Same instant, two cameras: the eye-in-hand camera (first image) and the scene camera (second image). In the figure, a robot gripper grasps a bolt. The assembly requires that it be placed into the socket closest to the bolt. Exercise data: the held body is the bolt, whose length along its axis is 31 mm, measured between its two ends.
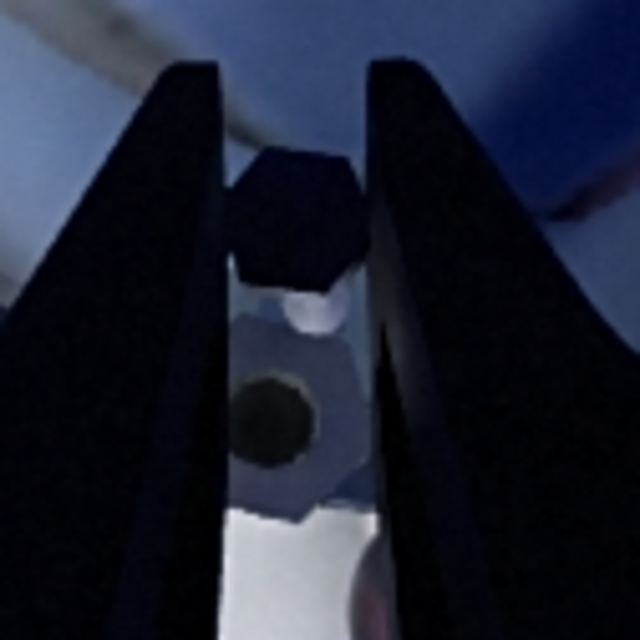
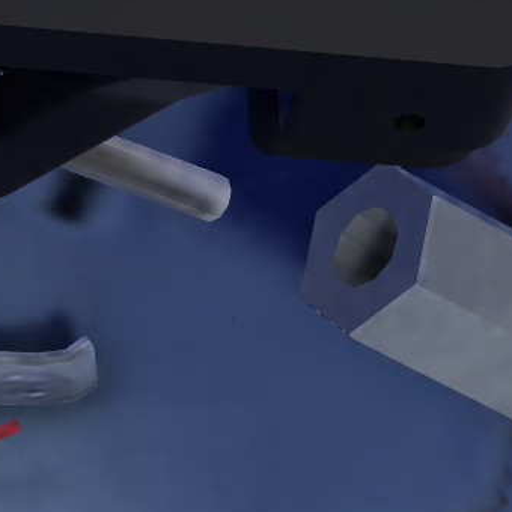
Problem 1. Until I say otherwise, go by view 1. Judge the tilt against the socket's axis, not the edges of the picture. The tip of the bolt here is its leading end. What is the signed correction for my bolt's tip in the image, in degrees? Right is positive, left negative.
-4°
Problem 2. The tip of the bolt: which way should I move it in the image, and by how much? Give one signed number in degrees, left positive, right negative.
4°
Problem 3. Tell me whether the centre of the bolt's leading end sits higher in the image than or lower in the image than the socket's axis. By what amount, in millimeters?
8.4 mm higher
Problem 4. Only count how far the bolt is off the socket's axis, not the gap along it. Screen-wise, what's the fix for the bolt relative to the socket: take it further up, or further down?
Take it further down on the screen.
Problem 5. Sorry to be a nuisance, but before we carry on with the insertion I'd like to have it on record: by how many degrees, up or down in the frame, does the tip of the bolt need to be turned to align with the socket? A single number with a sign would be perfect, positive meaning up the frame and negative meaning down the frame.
+5°
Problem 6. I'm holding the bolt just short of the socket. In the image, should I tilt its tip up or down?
Up
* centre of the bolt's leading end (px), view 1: (316, 304)
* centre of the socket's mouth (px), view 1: (268, 418)
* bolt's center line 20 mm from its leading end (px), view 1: (304, 254)
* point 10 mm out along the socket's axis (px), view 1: (268, 414)
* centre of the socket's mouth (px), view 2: (365, 246)
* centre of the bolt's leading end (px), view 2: (214, 198)
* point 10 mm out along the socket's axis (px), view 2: (296, 210)
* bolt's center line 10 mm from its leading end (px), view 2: (137, 169)
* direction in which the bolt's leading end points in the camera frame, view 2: [0.71, 0.26, 0.65]
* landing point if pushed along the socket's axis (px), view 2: (302, 243)
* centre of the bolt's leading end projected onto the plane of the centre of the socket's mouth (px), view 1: (313, 317)
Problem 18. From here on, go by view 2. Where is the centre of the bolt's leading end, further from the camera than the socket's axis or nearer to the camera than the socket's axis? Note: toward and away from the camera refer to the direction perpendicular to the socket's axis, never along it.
further
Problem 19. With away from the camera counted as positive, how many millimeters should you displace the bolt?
-8.7 mm
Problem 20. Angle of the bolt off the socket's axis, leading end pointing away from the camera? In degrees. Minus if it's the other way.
-1
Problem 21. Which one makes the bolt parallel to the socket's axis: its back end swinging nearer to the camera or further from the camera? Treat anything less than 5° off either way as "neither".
neither
